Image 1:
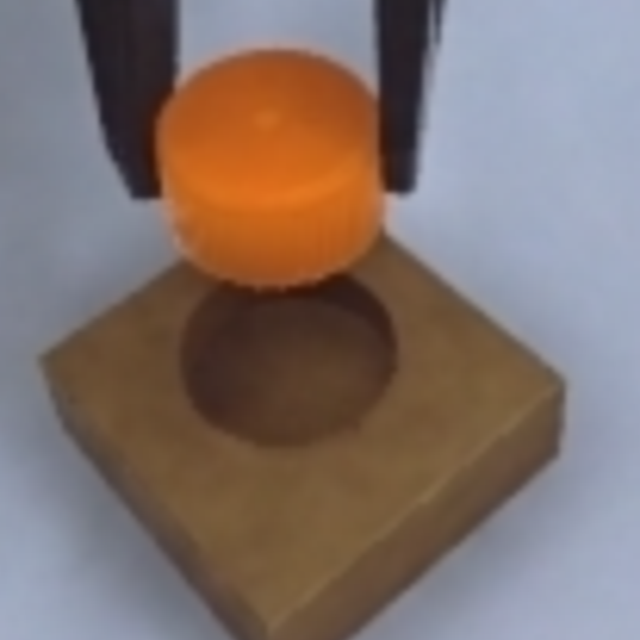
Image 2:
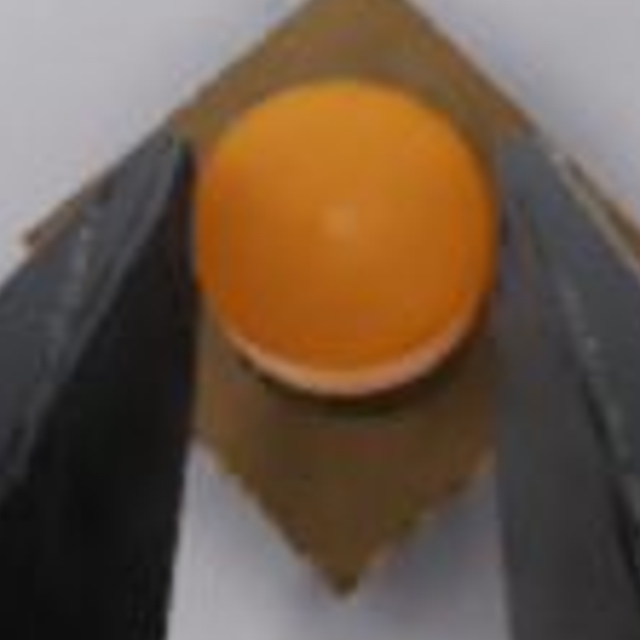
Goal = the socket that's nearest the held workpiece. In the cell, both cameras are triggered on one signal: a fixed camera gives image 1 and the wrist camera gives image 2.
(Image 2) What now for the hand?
Move the held workpiece 0.8 mm right and 2.2 mm up in the image. Then push it straight in.
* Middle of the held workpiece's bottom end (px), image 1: (276, 200)
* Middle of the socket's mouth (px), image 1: (286, 348)
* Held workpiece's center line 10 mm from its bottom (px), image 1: (268, 126)
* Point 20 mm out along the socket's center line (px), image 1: (267, 225)
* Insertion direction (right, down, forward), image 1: [0.12, 0.73, 0.67]
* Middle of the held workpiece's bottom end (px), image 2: (344, 253)
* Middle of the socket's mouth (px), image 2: (358, 283)
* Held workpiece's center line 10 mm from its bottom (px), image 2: (339, 223)
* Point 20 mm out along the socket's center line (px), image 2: (355, 227)
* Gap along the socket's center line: 21.0 mm
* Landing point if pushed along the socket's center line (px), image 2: (347, 309)
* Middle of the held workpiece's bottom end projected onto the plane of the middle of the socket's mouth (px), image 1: (295, 331)
